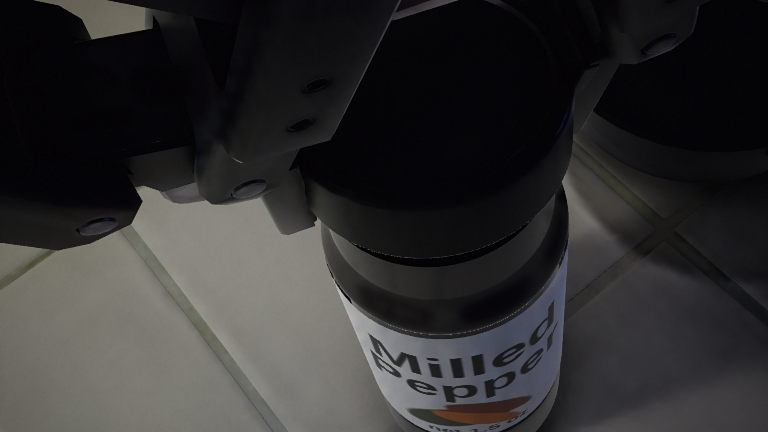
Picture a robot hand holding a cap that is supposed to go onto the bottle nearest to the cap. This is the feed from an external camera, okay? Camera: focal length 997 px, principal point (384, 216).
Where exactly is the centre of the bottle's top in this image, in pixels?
(432, 157)

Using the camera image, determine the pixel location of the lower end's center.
(430, 140)

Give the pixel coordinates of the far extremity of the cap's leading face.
(412, 40)

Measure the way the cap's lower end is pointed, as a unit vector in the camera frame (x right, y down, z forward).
[0.13, 0.56, 0.82]

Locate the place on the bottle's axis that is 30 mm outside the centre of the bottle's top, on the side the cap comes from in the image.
(411, 40)

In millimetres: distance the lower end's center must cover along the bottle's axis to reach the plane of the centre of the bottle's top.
4.3 mm

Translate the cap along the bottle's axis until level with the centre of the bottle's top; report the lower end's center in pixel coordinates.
(432, 154)

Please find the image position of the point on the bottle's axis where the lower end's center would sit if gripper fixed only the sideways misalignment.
(429, 142)

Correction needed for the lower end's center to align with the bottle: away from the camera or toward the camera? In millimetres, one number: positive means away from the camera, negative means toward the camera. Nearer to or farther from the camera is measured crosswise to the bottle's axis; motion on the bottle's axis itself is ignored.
-0.5

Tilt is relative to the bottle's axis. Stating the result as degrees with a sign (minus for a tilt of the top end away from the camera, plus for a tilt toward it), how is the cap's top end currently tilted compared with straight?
-6°

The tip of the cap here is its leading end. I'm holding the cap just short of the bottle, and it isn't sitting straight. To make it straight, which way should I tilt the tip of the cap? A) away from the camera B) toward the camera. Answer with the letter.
A
